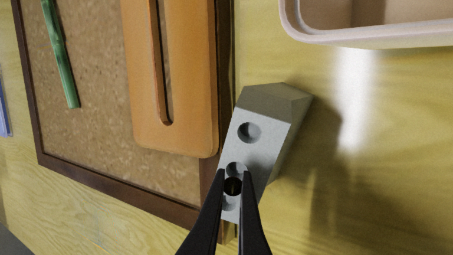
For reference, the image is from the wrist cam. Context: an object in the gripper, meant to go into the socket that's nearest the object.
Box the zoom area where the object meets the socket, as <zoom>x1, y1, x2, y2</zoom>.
<zoom>190, 130, 290, 230</zoom>
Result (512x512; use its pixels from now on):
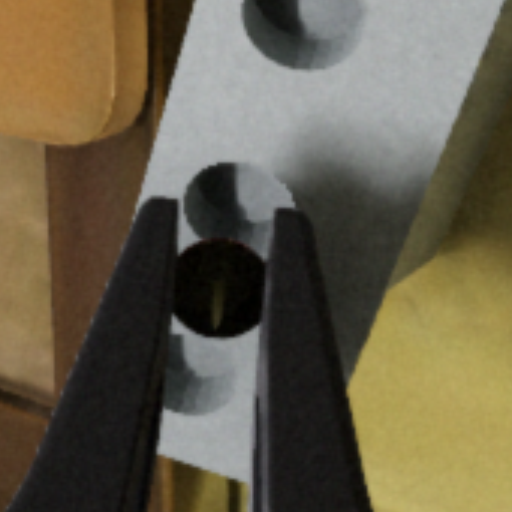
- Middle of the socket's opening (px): [239, 210]
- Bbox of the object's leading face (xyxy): [171, 232, 269, 324]
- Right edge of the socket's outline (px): [295, 226]
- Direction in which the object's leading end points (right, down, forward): [0.06, -0.23, 0.97]
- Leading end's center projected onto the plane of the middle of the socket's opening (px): [238, 212]
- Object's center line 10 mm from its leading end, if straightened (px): [201, 344]

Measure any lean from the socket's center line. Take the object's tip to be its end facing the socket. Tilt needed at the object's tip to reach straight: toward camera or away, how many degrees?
Toward, 15°

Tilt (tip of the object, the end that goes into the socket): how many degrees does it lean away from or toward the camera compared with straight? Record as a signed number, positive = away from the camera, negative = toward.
15°

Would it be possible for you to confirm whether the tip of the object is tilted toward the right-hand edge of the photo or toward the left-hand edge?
It is tilted toward the left-hand edge.

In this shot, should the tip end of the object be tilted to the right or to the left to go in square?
It should be tilted to the right.

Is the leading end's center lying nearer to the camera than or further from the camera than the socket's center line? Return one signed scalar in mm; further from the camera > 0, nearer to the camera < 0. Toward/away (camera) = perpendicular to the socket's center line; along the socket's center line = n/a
0.3
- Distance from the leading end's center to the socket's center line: 0.3 mm
